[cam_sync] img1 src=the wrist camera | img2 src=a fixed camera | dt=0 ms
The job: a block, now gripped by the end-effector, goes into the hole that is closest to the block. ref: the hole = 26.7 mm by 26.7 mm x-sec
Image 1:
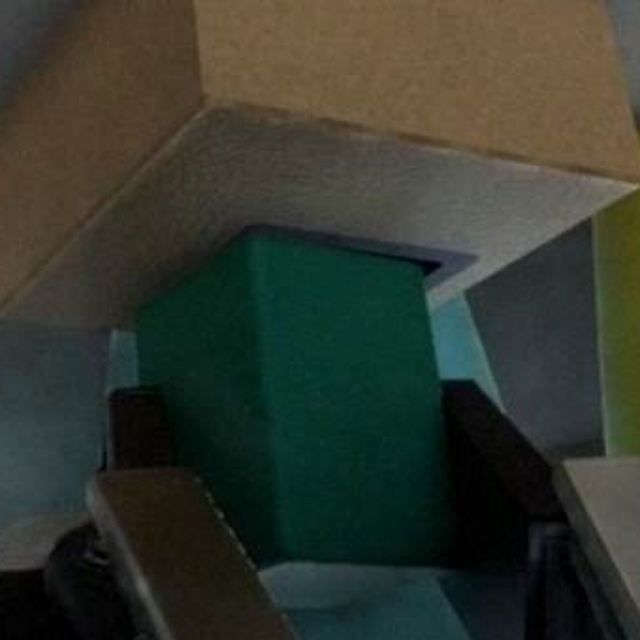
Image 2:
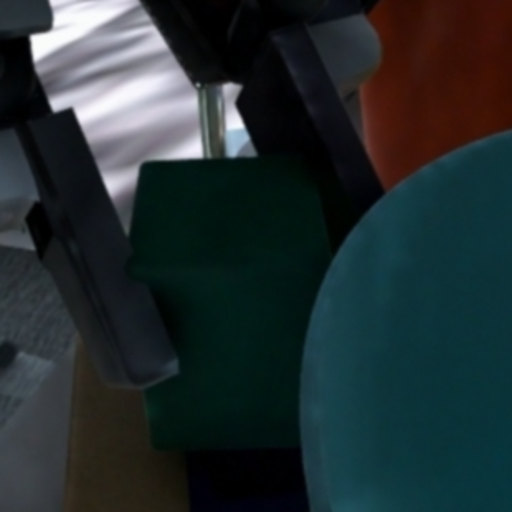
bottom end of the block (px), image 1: (274, 284)
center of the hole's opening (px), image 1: (300, 290)
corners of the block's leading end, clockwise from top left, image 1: (127, 306), (249, 227), (426, 262), (294, 332)
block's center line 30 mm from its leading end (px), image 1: (303, 532)
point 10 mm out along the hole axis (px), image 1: (309, 364)
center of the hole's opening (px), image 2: (287, 415)
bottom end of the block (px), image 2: (235, 384)
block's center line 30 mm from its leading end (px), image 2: (227, 238)
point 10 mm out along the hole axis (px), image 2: (286, 371)
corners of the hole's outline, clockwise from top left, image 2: (196, 363), (348, 344), (395, 477), (212, 502)
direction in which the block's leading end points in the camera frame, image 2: [0.05, 0.84, 0.54]
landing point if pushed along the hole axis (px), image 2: (235, 393)
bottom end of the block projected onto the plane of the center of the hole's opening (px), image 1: (272, 267)
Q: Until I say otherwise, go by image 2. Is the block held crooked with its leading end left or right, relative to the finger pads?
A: left
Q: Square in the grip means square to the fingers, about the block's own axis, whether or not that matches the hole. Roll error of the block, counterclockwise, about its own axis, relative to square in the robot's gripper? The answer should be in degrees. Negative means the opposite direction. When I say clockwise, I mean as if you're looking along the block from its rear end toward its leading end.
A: -27.5
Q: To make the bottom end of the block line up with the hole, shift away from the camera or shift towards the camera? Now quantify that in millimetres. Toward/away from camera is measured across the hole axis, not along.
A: towards, 5 mm
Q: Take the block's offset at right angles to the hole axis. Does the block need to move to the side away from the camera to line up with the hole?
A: No
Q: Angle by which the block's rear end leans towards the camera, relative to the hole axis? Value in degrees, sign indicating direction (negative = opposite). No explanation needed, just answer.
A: 0.3
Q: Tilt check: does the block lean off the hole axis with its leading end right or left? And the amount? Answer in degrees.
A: left, 0.6°
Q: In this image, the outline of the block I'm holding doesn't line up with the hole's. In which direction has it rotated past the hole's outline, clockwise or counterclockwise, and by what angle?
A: Clockwise, 5.9°.
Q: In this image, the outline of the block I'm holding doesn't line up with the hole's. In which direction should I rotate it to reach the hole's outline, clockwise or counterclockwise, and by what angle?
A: Counterclockwise, 5.9°.
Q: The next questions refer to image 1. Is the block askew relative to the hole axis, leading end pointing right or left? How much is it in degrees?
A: left, 0.3°
